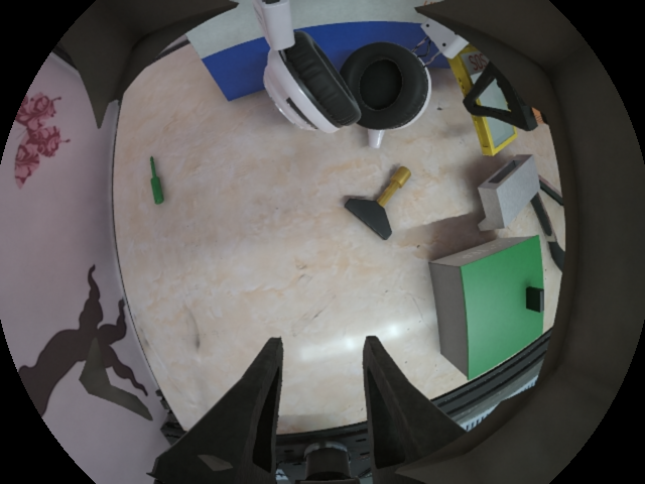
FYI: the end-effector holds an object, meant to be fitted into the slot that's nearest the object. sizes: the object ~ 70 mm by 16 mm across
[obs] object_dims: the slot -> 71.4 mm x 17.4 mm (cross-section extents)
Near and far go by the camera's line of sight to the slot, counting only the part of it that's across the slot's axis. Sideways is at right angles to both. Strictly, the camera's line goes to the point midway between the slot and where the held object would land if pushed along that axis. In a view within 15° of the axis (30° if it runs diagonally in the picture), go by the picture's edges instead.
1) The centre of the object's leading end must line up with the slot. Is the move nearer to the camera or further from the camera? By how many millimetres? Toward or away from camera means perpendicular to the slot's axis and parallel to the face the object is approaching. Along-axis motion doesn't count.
Unclear from this view: somewhere between 5 mm nearer and 11 mm further. I'd look again from closer, or from another side.
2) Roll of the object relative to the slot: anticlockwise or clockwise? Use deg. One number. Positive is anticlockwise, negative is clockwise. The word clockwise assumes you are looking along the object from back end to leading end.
+1
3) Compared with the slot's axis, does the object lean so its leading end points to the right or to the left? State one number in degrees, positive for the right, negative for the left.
-5
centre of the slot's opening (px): [506, 170]
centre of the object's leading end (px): [501, 145]
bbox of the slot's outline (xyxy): [487, 160, 523, 183]
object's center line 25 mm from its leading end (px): [496, 125]
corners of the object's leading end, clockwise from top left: [482, 155], [508, 136], [518, 136], [493, 156]
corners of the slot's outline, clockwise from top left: [487, 182], [513, 160], [523, 160], [498, 183]
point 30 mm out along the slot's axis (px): [499, 148]
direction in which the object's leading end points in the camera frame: [0.49, 0.77, 0.41]
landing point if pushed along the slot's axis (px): [509, 170]
